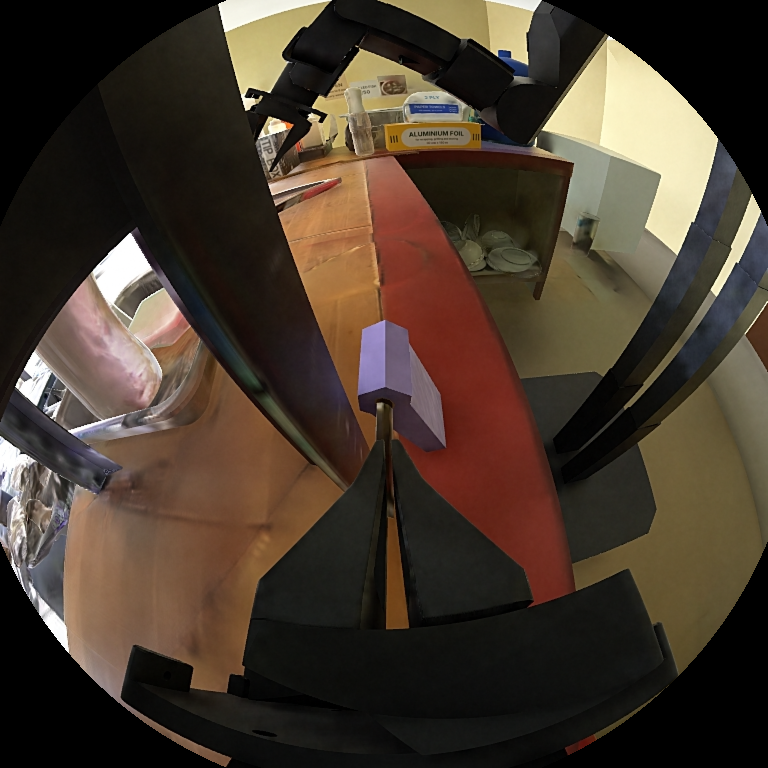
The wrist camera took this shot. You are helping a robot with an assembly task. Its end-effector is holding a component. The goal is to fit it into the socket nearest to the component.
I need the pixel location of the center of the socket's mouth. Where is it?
[384, 403]
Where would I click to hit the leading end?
[384, 406]
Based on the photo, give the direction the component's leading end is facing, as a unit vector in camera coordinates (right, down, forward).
[0.00, -0.80, 0.60]
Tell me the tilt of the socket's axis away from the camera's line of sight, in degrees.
59
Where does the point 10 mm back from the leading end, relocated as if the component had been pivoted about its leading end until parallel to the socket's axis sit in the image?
[384, 426]
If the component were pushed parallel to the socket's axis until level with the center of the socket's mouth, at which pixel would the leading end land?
[384, 401]
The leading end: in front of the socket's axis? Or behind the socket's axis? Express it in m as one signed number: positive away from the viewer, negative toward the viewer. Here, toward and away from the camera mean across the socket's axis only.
-0.0021
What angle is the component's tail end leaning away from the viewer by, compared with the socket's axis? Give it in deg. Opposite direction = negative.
-2
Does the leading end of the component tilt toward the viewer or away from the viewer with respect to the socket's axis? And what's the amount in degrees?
2° away
